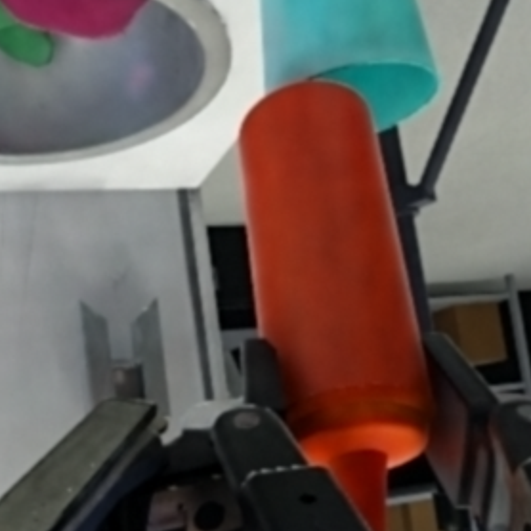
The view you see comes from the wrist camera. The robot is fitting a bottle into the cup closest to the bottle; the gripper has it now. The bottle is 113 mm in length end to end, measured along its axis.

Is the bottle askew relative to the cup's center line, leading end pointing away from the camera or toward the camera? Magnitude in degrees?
away, 23°
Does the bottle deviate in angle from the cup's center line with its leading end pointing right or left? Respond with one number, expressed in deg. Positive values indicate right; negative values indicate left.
-1
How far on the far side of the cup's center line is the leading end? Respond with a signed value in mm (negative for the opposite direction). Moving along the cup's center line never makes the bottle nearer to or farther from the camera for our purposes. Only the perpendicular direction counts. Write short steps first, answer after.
Leading end at (304,131), cup at (350,106)
Gap along the axis ≈ 9.6 mm
Pushed straight in, it lands at (298,97)
Its miss has a component of 20.3 px toward the camera
Scale that way ≈ 1.55 px/mm
Offset = 20.3 / 1.55 = 13.1 mm
=> -13.1
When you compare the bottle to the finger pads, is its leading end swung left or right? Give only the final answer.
left
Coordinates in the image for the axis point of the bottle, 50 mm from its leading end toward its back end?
(328,286)
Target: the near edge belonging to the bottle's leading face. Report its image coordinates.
(293,79)
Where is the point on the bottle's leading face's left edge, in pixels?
(238,146)
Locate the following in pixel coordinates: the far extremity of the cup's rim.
(353,137)
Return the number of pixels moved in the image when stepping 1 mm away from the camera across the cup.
1.5
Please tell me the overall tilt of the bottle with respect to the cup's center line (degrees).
23°
